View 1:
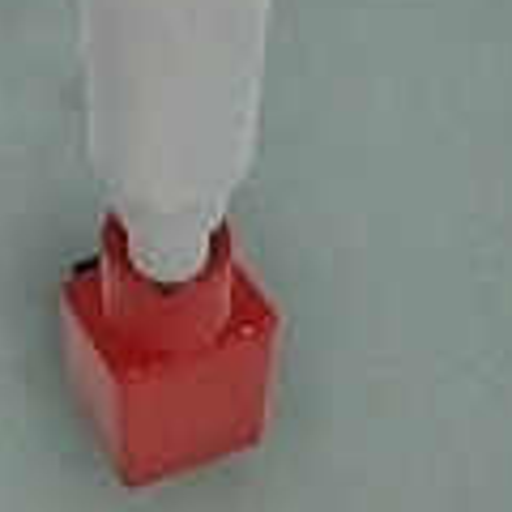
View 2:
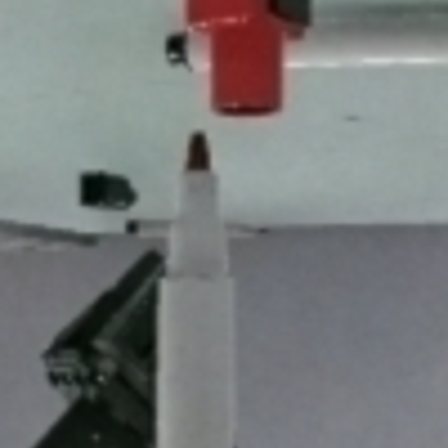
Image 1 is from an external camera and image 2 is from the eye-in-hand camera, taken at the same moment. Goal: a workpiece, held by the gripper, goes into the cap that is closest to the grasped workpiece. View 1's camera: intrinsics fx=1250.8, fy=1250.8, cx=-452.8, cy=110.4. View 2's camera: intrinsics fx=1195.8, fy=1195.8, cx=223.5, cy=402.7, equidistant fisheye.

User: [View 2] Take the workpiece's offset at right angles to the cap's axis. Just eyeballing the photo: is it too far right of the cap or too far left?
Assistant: It's too far left.
